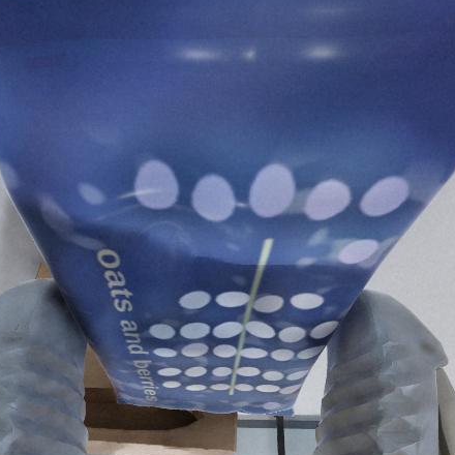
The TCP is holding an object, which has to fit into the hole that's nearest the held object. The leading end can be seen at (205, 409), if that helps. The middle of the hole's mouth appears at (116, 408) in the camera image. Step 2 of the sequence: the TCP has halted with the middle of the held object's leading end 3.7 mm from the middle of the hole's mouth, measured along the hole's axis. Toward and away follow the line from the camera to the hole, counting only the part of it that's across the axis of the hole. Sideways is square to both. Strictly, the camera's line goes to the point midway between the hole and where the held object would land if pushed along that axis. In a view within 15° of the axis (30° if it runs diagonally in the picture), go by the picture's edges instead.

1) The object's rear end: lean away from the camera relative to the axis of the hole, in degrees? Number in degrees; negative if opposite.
4
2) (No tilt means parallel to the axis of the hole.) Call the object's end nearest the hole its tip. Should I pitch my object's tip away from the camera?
Yes.
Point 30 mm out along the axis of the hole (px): (97, 382)
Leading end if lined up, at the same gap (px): (114, 405)
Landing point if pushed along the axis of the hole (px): (205, 412)
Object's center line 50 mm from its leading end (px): (209, 345)
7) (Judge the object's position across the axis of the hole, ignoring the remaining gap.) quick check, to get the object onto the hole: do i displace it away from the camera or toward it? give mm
away from the camera, 14.0 mm
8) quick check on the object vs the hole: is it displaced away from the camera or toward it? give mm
toward the camera, 14.0 mm
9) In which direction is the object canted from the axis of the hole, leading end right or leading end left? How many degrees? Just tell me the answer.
Left, 1°
